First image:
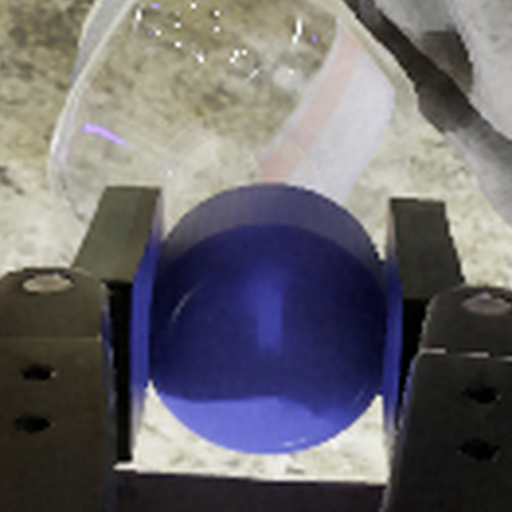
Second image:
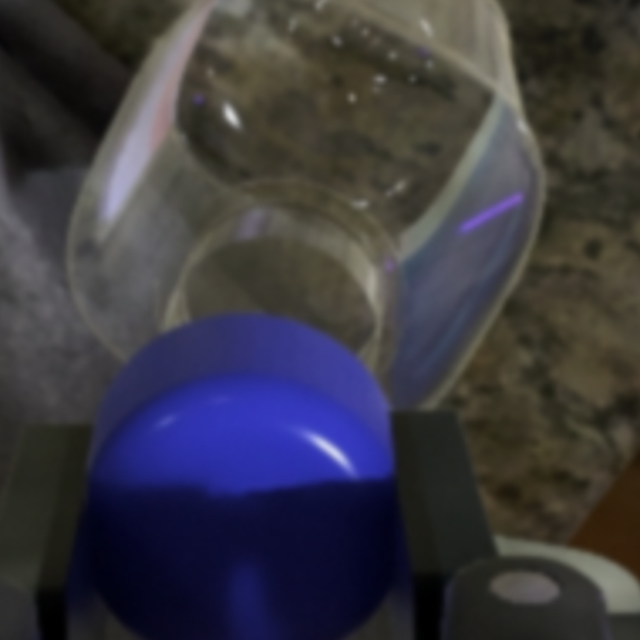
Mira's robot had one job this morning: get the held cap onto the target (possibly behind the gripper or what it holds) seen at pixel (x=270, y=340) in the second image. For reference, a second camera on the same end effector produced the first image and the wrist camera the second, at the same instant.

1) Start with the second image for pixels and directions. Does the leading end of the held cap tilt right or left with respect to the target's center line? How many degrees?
Left, 5 degrees
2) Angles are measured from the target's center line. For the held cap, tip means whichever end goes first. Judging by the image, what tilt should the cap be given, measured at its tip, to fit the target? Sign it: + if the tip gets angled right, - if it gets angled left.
5°
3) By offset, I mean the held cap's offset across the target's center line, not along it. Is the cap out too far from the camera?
Yes
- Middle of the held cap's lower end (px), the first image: (268, 294)
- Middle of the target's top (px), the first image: (251, 231)
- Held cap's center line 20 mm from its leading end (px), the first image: (266, 356)
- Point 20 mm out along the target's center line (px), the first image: (260, 278)
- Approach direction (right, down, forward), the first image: [-0.04, -0.21, 0.98]
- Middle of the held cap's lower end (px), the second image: (244, 457)
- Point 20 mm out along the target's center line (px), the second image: (255, 403)
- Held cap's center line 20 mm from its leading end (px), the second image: (241, 545)
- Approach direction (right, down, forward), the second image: [0.12, -0.34, 0.93]
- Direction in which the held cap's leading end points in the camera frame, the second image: [0.04, -0.34, 0.94]
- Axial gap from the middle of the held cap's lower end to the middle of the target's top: 30.4 mm
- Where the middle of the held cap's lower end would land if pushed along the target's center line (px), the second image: (268, 354)
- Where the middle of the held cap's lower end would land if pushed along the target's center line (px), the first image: (253, 221)
